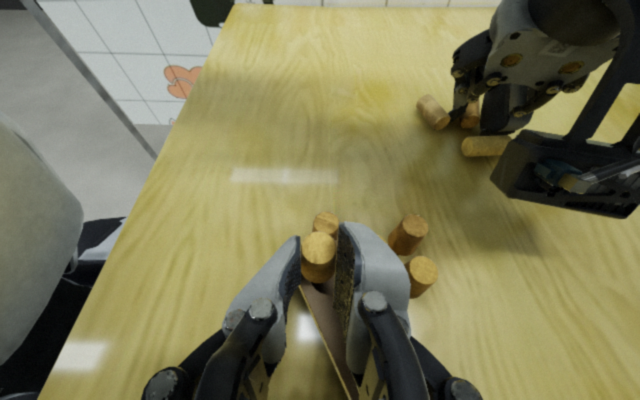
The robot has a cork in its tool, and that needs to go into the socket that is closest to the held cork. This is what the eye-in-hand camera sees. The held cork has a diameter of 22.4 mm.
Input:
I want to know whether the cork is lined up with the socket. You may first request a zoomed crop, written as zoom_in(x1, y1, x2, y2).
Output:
zoom_in(270, 200, 370, 300)
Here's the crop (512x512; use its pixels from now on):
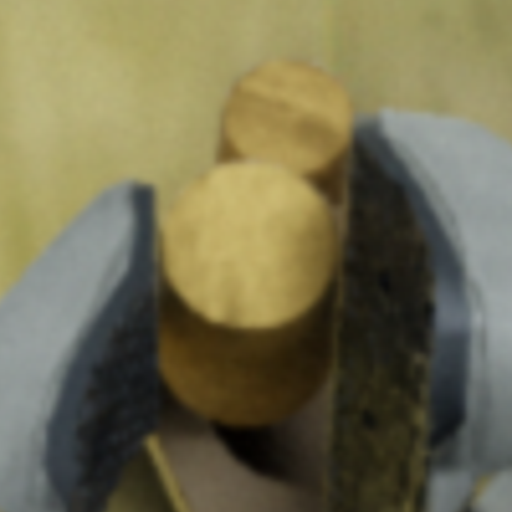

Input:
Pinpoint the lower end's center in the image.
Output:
(246, 331)

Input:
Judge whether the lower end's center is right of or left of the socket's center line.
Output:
Left

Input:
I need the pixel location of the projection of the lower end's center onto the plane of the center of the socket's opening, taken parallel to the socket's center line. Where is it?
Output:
(245, 337)

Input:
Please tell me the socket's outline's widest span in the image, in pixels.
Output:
201 px

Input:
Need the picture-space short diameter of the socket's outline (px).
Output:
195 px

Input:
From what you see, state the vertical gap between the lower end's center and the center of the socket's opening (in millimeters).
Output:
2 mm

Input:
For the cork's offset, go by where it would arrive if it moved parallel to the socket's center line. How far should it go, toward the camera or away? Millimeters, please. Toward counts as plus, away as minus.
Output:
+5 mm

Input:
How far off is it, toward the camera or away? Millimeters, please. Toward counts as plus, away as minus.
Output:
-5 mm

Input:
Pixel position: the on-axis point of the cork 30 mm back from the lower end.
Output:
(250, 242)

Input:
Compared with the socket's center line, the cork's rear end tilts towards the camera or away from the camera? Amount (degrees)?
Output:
Towards, 1.3 deg

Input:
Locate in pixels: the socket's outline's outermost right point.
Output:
(399, 389)
